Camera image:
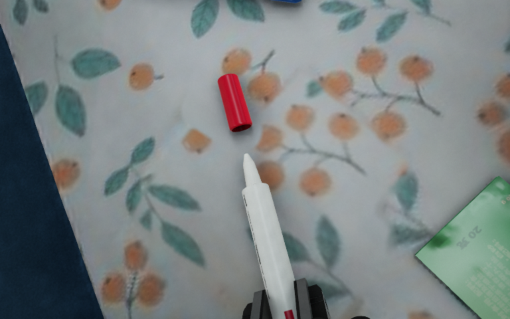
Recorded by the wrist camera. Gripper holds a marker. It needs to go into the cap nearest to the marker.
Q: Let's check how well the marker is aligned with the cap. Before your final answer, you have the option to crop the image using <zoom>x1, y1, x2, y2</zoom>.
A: <zoom>190, 100, 290, 200</zoom>
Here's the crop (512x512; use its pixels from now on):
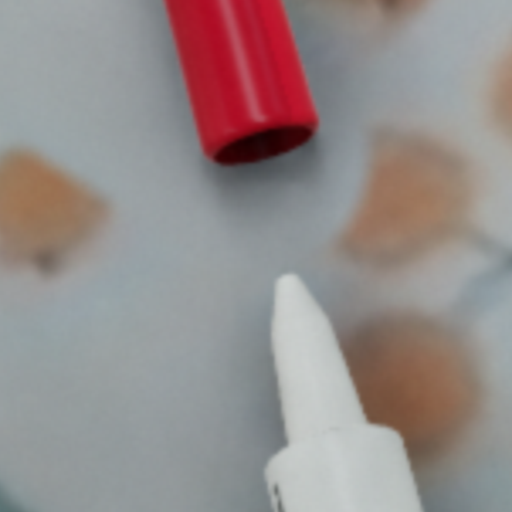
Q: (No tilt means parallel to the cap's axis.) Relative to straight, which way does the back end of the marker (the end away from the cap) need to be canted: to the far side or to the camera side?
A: Far side
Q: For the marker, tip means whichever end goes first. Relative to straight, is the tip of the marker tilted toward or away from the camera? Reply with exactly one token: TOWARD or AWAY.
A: AWAY
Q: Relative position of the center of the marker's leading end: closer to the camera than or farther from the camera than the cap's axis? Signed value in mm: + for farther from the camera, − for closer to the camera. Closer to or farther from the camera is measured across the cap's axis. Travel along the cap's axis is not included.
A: 2.6
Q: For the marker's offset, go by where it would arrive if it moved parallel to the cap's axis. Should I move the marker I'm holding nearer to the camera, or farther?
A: I should move it nearer.
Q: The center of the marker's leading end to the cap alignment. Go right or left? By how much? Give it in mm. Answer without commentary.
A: Right, 1.7 mm
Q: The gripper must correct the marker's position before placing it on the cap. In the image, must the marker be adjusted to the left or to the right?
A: To the right
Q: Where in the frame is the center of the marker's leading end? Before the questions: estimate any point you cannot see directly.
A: (287,278)
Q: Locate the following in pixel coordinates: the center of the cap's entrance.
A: (263,145)
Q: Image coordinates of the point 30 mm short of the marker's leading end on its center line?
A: (340,483)
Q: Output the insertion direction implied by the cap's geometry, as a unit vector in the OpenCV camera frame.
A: [-0.27, -0.95, 0.18]
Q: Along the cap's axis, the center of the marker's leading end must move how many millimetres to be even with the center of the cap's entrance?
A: 17.9 mm
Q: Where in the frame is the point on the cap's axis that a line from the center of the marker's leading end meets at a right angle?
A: (298,271)
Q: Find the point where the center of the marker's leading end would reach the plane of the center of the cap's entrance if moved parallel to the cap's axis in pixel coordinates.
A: (252,154)
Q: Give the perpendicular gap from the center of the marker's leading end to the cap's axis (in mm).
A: 3.1 mm
